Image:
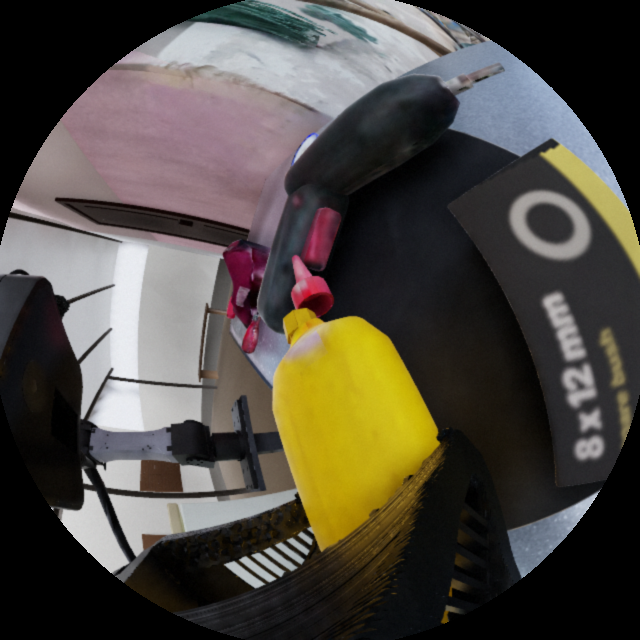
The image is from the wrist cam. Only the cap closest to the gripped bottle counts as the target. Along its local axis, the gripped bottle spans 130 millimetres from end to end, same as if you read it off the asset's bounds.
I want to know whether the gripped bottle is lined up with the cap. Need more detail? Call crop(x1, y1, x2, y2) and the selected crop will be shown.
crop(200, 290, 370, 460)
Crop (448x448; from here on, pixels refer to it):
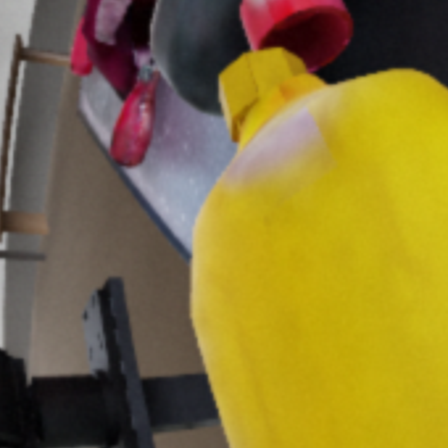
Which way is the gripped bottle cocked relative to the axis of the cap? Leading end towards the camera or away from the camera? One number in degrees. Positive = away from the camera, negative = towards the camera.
5
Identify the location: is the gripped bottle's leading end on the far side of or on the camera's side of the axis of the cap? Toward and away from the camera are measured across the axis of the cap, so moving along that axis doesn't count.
camera's side
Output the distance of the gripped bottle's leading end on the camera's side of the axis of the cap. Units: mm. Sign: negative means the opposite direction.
5.7
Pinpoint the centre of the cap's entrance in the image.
(304, 43)
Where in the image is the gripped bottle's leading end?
(260, 78)
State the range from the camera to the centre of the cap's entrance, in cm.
10.9 cm
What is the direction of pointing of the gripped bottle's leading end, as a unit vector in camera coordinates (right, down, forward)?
[-0.32, -0.75, 0.58]
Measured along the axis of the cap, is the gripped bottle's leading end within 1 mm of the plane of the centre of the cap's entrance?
no
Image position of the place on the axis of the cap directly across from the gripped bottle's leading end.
(318, 75)
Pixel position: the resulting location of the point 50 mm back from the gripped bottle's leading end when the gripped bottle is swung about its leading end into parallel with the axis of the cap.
(368, 371)
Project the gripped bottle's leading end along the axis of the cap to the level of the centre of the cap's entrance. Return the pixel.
(248, 45)
